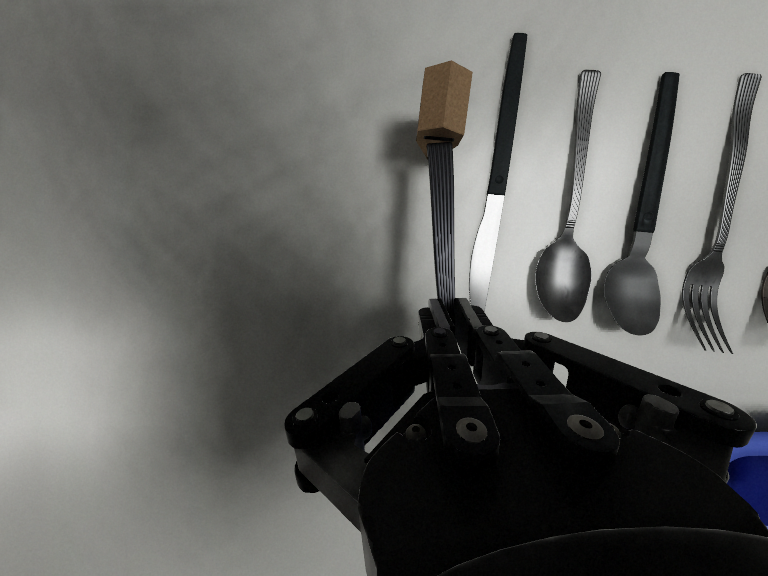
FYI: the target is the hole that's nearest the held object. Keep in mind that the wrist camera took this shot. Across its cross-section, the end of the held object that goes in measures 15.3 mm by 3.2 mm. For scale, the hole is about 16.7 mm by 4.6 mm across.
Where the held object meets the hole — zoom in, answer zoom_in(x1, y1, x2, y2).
zoom_in(360, 120, 490, 250)
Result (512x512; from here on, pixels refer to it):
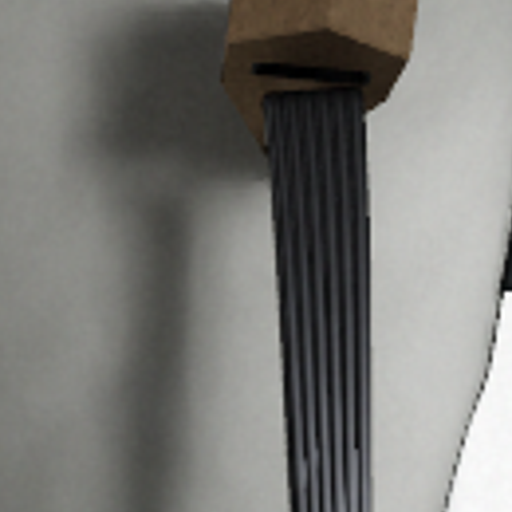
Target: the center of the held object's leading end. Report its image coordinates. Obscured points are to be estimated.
(311, 89)
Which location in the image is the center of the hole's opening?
(310, 73)
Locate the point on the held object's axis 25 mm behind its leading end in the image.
(318, 248)
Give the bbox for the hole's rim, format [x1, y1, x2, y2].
[255, 63, 367, 84]
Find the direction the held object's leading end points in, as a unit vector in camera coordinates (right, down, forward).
[-0.03, -1.00, 0.06]
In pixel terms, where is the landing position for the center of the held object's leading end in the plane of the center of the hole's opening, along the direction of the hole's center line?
(314, 72)
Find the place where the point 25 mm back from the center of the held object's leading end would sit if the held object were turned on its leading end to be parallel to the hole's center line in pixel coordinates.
(290, 257)
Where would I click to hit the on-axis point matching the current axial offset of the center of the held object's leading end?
(308, 90)
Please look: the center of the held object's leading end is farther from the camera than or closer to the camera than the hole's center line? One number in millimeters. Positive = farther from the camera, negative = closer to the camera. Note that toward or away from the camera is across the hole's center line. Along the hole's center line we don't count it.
-0.4
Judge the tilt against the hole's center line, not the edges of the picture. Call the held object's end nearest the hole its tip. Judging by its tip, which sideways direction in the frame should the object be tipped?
Right
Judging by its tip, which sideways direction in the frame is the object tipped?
Left
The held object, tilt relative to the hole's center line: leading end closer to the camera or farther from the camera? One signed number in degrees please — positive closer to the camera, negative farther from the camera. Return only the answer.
-9
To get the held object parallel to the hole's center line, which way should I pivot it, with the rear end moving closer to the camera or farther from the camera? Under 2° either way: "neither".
Farther
